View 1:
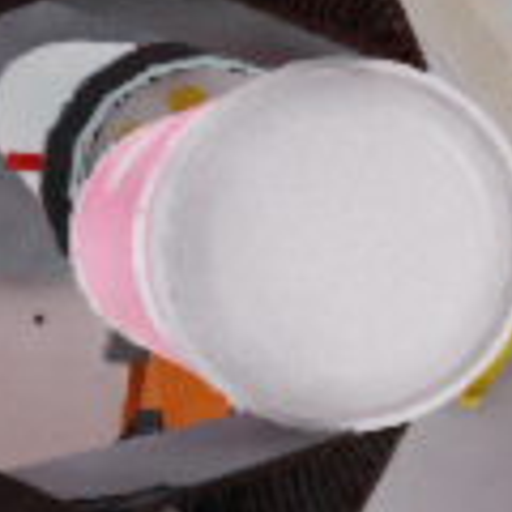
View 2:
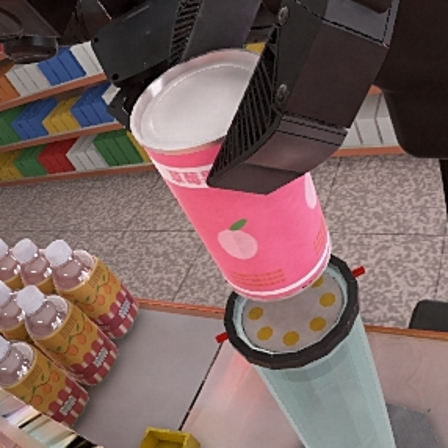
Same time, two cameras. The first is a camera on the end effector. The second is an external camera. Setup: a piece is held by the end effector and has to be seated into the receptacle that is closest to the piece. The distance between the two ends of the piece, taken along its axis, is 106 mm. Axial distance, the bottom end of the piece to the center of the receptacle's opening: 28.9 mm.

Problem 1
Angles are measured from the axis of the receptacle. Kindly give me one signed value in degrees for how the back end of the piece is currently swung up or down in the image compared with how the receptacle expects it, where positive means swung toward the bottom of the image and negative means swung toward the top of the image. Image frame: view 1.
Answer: -7.9°
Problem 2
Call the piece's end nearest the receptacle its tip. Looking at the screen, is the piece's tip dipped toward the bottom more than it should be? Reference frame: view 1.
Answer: Yes
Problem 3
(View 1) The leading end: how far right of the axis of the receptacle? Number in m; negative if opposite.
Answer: -0.0070
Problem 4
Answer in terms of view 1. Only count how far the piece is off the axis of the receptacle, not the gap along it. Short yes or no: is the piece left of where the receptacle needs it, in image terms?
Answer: Yes
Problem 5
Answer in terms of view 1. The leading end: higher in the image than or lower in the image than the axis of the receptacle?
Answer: lower
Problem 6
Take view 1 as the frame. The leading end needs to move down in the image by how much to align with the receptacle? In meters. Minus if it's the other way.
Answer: -0.0090
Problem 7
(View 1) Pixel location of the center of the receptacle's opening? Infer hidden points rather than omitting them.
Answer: (219, 182)
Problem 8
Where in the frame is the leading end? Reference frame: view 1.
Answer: (219, 235)
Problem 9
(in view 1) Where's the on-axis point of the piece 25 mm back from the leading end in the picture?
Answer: (244, 236)
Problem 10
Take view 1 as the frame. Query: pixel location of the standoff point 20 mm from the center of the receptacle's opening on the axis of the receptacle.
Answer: (238, 191)
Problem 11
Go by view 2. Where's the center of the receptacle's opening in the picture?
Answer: (288, 301)
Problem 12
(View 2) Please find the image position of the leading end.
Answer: (275, 251)
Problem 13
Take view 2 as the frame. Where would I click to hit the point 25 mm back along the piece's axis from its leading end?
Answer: (261, 222)
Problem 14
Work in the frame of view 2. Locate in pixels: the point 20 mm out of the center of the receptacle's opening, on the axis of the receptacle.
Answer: (277, 278)
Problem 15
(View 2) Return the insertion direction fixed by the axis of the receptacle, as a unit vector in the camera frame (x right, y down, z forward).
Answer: [0.51, 0.65, 0.57]
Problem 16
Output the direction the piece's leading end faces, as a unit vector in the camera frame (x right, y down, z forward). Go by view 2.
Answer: [0.47, 0.57, 0.67]
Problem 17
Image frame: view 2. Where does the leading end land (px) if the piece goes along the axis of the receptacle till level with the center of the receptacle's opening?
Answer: (291, 285)
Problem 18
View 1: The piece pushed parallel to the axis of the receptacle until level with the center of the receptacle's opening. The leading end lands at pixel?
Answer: (193, 218)
